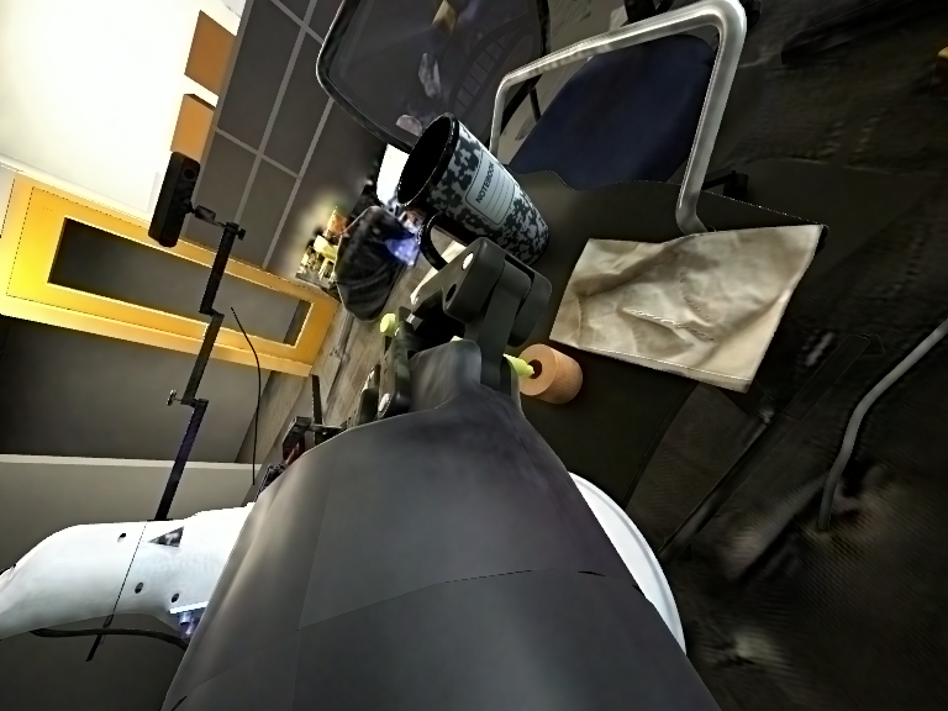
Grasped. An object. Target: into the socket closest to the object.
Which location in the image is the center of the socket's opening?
[533, 369]
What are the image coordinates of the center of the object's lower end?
[533, 372]
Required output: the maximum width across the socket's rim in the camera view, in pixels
20
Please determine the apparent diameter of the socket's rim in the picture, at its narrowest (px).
16
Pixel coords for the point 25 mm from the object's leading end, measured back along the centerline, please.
[515, 366]
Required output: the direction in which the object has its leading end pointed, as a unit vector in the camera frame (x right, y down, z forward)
[0.73, 0.24, 0.65]
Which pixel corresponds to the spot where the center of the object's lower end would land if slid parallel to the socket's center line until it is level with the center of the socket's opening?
[534, 373]
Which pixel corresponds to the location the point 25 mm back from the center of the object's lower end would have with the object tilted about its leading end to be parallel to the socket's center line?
[515, 365]
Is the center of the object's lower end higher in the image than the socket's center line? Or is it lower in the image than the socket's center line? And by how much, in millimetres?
2.8 mm lower
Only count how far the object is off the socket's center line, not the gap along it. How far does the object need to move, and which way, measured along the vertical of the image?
2.8 mm toward the top
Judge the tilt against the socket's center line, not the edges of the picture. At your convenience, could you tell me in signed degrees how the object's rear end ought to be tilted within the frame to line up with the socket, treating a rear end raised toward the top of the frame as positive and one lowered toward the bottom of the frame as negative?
+2°
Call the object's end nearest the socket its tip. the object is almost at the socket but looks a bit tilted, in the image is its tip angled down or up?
its tip is angled up.
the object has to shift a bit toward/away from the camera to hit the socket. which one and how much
away, 2.7 mm
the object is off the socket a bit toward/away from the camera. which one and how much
toward, 2.7 mm
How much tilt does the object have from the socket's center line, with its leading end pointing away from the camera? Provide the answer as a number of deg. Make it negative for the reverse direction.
1
